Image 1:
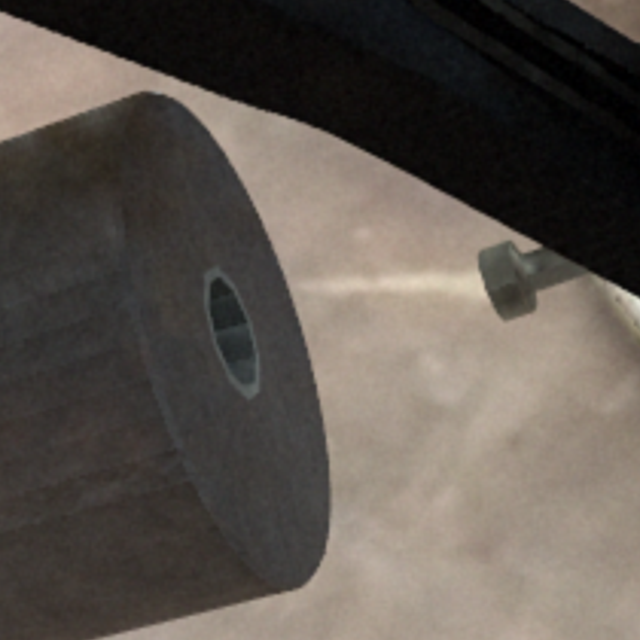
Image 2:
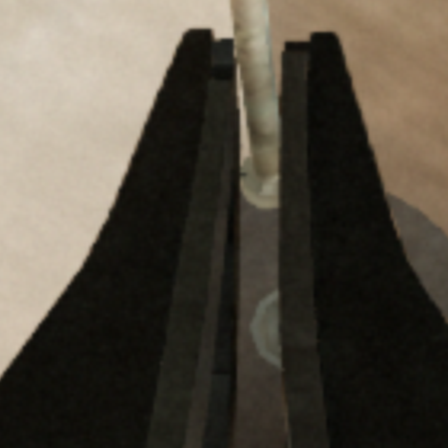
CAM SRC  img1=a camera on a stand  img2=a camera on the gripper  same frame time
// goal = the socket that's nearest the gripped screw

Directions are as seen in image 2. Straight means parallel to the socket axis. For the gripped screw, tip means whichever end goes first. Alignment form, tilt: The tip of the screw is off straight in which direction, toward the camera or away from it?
The tip is off straight by 2° away from the camera.
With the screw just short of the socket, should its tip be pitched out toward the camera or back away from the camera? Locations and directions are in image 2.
Out toward the camera
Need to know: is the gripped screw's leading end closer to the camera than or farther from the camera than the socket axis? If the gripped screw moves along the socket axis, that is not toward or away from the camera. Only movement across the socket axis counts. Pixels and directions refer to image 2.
Farther
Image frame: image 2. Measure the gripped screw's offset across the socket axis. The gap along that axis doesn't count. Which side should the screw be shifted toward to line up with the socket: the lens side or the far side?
the lens side
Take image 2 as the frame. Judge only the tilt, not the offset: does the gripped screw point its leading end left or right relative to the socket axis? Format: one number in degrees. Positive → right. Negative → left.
1
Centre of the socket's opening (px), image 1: (232, 332)
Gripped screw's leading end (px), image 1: (490, 286)
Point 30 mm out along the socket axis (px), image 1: (576, 228)
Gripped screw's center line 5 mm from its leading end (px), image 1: (547, 266)
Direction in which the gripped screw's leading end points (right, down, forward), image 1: [-0.86, 0.35, 0.37]
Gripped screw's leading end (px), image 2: (270, 185)
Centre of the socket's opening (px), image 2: (301, 327)
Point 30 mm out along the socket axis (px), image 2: (293, 182)
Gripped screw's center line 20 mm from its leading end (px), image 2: (257, 79)
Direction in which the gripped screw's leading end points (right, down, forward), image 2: [0.03, 0.67, 0.74]
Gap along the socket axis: 21.0 mm
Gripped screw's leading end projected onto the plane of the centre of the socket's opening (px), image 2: (277, 284)
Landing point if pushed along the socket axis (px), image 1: (260, 354)
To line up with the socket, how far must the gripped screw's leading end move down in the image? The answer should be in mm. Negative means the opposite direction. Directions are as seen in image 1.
-2.5
